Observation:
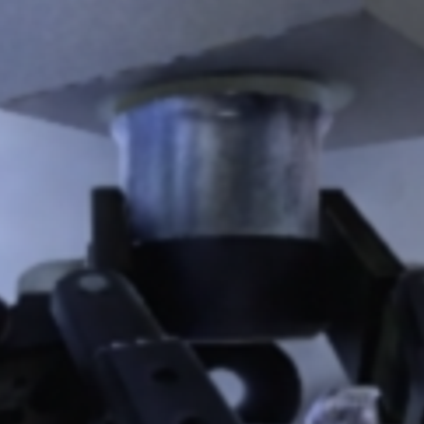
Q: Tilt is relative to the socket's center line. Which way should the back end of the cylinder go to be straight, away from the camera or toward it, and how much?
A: Away from the camera, 3.5 degrees.
